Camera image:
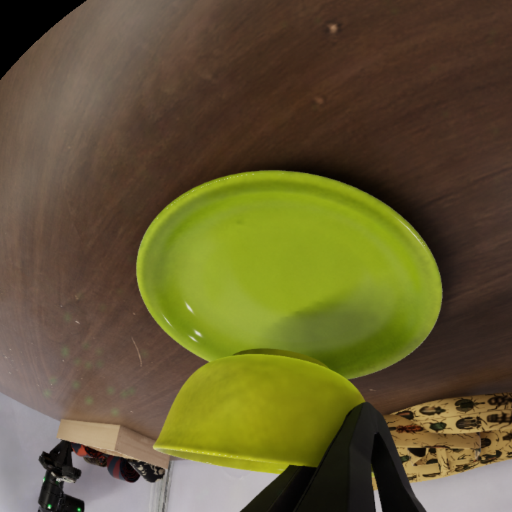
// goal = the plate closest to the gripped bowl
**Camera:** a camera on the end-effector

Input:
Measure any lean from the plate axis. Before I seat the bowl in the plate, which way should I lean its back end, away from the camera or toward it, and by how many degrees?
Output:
Toward the camera, by 5 degrees.
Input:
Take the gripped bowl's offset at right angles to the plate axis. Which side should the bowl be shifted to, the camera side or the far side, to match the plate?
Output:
The camera side, 24.2 mm.
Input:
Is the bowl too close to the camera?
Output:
No.
